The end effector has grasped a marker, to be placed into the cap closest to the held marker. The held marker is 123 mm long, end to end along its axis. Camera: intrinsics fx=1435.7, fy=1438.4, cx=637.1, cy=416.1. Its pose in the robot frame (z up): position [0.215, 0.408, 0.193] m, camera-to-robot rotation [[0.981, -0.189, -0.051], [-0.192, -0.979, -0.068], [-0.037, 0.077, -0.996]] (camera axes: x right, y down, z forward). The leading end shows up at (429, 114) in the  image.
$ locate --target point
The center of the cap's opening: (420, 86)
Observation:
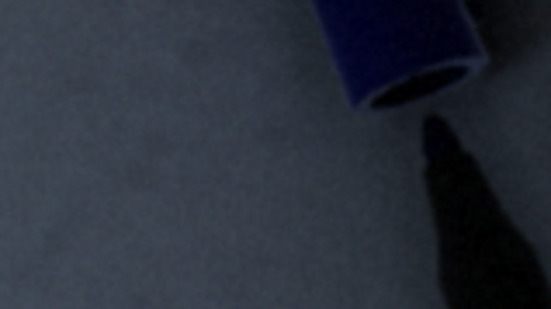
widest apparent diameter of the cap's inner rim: 107 px
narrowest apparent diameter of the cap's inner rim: 23 px
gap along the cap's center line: 4.6 mm
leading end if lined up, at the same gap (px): (433, 120)
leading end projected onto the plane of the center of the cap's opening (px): (415, 80)
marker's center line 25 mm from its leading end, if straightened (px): (506, 303)

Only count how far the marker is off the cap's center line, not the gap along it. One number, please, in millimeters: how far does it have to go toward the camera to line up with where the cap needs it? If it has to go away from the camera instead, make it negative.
-4.7 mm

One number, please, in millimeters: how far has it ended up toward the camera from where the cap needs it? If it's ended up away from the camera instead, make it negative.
+4.7 mm

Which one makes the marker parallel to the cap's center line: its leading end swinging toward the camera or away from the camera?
toward

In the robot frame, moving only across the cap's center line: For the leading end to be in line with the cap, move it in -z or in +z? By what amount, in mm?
-z, 4.7 mm

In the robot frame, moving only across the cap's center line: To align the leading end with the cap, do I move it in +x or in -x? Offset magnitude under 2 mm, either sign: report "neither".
neither

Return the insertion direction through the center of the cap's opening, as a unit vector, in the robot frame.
[-0.19, 0.98, 0.00]

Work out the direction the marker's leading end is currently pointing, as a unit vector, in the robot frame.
[-0.19, 0.96, -0.23]

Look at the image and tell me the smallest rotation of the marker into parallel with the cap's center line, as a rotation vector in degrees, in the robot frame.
[13, 2, 0]
